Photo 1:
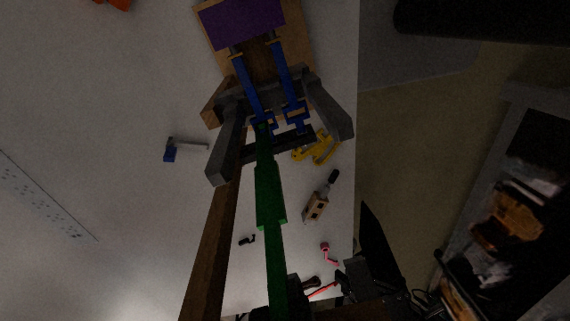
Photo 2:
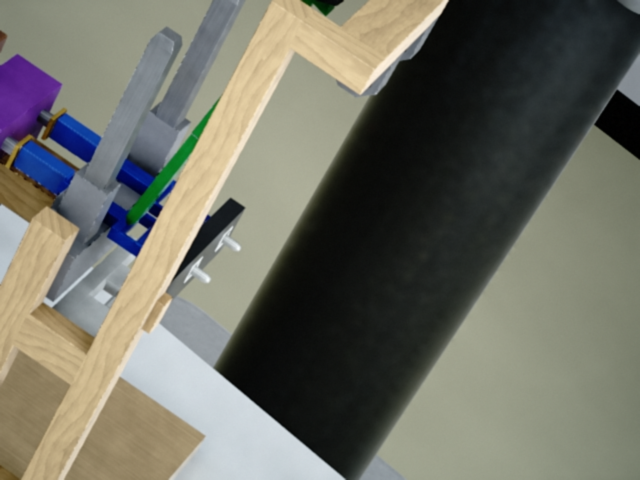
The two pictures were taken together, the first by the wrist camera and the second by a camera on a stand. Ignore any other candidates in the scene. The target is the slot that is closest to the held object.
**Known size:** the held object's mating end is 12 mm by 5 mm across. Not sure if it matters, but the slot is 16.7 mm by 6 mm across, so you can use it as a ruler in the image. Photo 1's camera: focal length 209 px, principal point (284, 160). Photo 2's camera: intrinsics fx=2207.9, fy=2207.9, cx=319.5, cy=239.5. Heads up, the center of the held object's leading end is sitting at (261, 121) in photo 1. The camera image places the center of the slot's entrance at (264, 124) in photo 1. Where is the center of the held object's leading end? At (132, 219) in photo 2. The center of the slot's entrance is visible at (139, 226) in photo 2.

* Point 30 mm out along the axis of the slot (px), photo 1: (264, 140)
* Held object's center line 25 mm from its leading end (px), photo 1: (263, 138)
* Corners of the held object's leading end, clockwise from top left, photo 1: (255, 122), (266, 118), (267, 121), (257, 125)
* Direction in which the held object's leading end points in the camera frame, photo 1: [-0.14, -0.66, 0.74]
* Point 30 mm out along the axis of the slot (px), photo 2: (167, 172)
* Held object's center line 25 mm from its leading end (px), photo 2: (163, 180)
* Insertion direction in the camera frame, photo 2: [-0.42, 0.72, 0.56]
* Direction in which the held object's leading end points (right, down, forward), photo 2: [-0.55, 0.62, 0.57]
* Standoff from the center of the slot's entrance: 1.5 mm
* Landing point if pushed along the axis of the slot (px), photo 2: (130, 222)
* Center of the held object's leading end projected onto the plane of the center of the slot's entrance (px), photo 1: (261, 121)

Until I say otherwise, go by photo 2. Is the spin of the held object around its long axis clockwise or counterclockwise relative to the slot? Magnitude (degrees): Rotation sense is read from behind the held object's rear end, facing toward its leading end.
1° counterclockwise

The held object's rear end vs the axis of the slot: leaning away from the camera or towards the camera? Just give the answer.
Towards

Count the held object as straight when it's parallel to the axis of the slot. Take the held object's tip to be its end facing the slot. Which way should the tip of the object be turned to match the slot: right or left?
Right

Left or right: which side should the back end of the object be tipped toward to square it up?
Left
